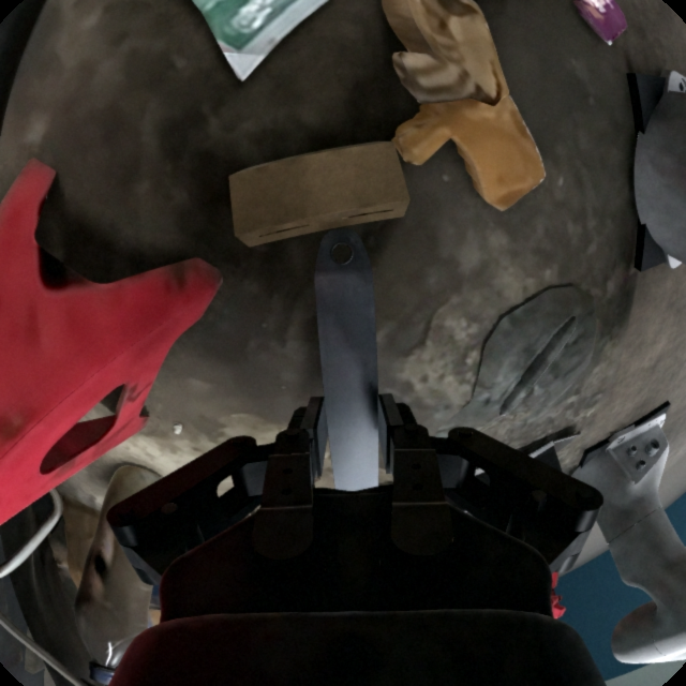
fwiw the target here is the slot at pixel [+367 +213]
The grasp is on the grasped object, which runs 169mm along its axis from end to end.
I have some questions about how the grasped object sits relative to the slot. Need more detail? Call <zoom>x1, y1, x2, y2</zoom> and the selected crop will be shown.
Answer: <zoom>200, 160, 460, 420</zoom>
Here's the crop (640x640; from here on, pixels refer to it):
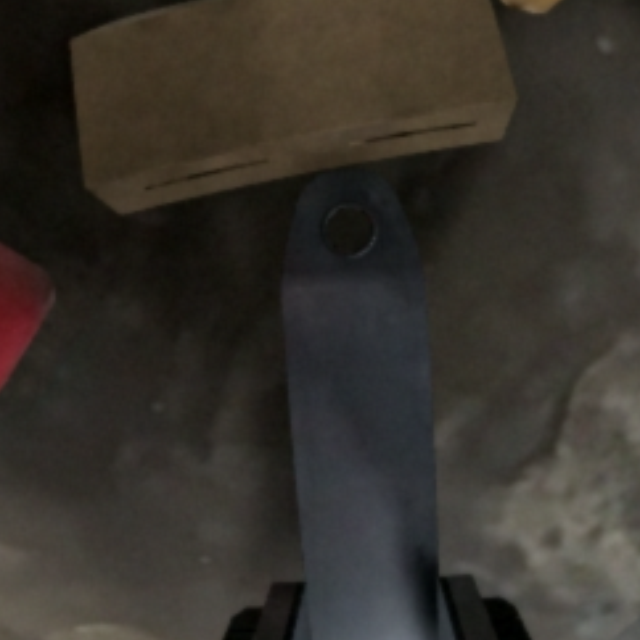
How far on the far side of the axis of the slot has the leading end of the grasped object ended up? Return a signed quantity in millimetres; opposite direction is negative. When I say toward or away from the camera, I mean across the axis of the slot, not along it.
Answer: 3
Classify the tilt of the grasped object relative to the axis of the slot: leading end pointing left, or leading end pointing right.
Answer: right
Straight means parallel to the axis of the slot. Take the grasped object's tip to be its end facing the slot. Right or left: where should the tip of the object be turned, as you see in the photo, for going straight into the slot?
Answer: left
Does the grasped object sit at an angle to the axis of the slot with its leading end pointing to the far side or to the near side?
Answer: near side
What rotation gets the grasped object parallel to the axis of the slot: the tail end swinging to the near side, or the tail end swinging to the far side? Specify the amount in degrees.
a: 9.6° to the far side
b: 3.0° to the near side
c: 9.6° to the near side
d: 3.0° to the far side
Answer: c
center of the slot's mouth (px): [413, 132]
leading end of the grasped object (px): [345, 169]
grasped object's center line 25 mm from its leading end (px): [354, 306]
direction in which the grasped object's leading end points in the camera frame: [-0.07, -0.98, -0.20]
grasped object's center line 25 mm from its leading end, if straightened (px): [371, 303]
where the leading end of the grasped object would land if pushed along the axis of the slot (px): [341, 152]
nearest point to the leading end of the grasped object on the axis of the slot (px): [417, 150]
